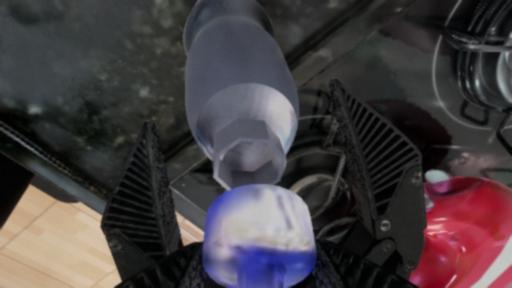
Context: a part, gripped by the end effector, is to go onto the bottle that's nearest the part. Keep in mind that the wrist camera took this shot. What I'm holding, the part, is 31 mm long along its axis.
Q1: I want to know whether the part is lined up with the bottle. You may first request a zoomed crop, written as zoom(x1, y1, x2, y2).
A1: zoom(140, 28, 400, 288)
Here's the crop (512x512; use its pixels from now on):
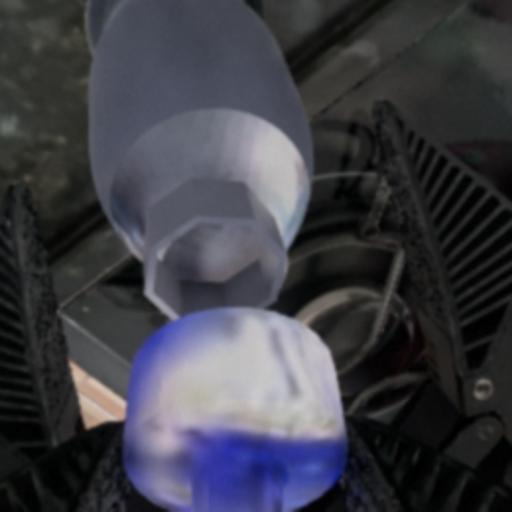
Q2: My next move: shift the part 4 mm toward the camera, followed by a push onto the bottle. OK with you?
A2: No. Tilt the part's back end 6 deg right and 5 deg toward the camera, pivoting on its leading end. Then make that move, and push it straight on.
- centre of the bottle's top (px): [215, 275]
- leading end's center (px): [232, 375]
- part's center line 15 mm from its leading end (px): [235, 467]
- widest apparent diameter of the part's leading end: 204 px
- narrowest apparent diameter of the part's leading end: 130 px
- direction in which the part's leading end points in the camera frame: [-0.02, -0.63, 0.77]
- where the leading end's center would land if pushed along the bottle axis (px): [218, 293]
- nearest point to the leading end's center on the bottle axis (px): [230, 356]
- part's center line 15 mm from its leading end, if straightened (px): [247, 459]
